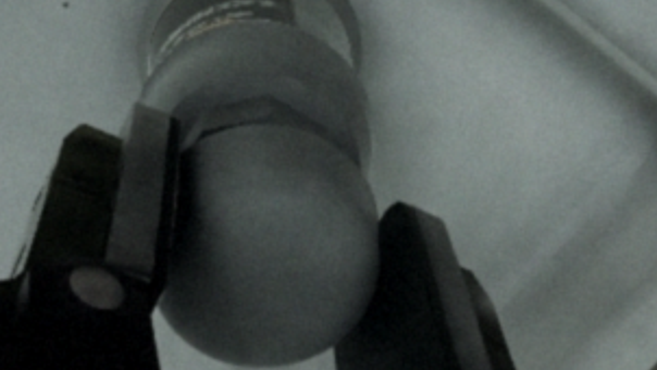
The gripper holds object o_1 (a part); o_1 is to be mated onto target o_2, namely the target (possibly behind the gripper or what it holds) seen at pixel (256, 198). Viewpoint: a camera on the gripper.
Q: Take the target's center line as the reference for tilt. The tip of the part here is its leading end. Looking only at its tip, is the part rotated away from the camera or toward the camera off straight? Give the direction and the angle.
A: Toward the camera, 4°

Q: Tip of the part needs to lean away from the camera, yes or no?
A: Yes

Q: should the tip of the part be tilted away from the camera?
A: yes
